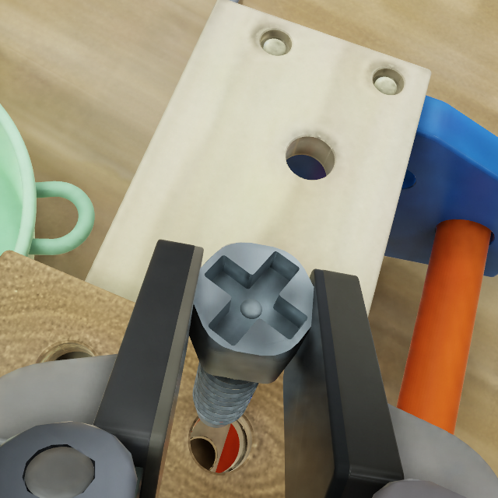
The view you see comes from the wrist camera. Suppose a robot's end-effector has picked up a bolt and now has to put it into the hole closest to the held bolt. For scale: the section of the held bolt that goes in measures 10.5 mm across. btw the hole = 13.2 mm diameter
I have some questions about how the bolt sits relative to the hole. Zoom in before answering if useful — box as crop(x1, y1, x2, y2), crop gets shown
crop(120, 270, 330, 480)
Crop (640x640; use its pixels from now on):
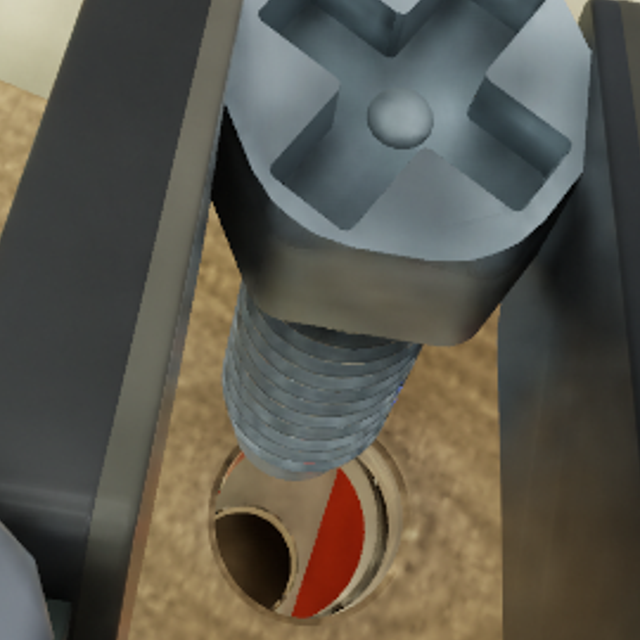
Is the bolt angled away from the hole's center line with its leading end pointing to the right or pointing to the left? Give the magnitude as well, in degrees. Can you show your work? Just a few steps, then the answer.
Leading end at (293, 422)
50 mm back along its center line: (406, 101)
If it were straight, that would be at (363, 283)
The difference has a component of 45.0 px to the right
At about 22.33 px/mm, that's 45.0 / 22.33 = 2.0 mm
Its back end leans asin(2.0 / 50) = 2° that way, so its leading end points to the left
So: 2° left
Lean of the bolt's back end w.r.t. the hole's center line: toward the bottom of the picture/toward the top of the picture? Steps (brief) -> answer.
Leading end at (293, 422)
50 mm back along its center line: (406, 101)
If it were straight, that would be at (363, 283)
The difference has a component of 187.9 px toward the top of the picture
At about 22.02 px/mm, that's 187.9 / 22.02 = 8.5 mm
Its back end leans asin(8.5 / 50) = 10° that way, so its leading end points toward the bottom of the picture
So: up
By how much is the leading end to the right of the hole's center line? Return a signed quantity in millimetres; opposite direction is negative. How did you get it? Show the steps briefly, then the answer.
Leading end at (293, 422), hole at (309, 517)
Gap along the axis ≈ 4.6 mm
Pushed straight in, it lands at (289, 430)
Its miss has a component of 21.5 px to the left
Scale that way ≈ 14.16 px/mm
Offset = 21.5 / 14.16 = 1.5 mm
So: -1.5
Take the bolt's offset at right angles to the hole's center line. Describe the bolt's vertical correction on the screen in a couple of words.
Move it down
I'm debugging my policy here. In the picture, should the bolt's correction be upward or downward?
Downward
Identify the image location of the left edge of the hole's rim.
(214, 516)
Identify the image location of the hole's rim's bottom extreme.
(307, 618)
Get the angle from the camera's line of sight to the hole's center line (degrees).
6
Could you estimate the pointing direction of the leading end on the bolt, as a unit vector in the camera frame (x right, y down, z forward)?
[-0.15, 0.52, 0.84]
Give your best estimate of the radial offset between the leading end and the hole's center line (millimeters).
6.1
